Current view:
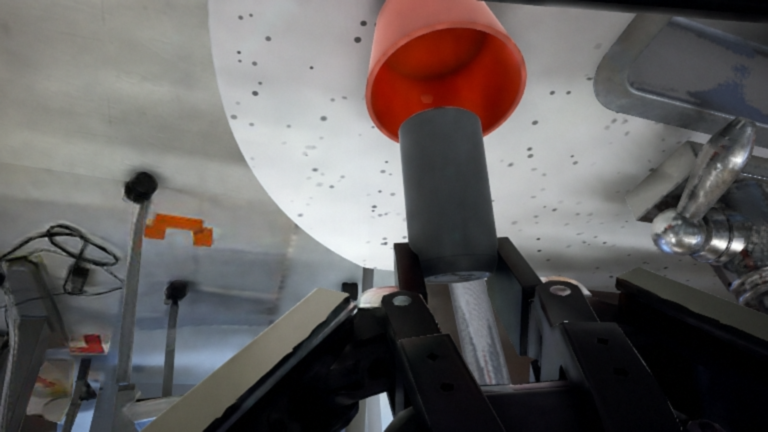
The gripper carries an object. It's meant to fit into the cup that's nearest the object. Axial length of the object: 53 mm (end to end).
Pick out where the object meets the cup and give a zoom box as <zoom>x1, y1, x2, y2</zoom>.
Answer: <zoom>230, 0, 640, 410</zoom>
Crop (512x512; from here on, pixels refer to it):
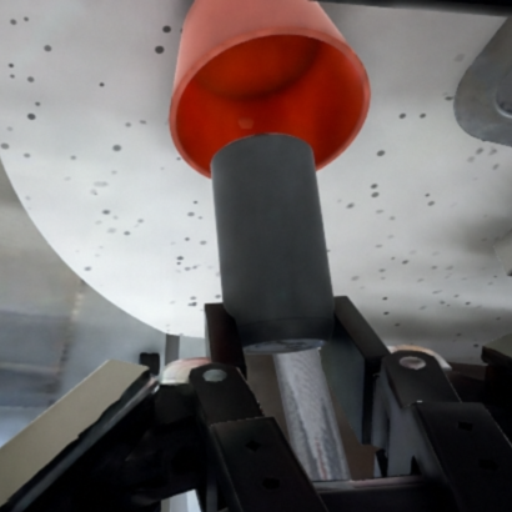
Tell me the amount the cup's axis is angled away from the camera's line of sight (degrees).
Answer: 42°
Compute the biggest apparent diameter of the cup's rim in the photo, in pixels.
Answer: 192 px
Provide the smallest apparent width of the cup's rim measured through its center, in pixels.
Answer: 144 px
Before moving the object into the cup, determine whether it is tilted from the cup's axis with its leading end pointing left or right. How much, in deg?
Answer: Right, 5°
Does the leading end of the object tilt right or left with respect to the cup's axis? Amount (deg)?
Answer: Right, 5°
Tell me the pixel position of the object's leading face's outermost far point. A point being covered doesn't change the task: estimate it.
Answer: (267, 173)
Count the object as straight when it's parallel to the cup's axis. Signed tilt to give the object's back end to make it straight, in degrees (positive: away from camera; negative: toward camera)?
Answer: -19°
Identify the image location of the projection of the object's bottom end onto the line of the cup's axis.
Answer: (277, 151)
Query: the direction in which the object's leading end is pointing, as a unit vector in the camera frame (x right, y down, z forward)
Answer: [-0.07, -0.96, 0.28]
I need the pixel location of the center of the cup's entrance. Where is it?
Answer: (269, 118)
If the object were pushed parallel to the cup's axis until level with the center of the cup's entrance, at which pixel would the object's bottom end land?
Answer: (253, 120)
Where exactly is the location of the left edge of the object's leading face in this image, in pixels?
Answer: (211, 161)
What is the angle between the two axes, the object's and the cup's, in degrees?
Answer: 20°
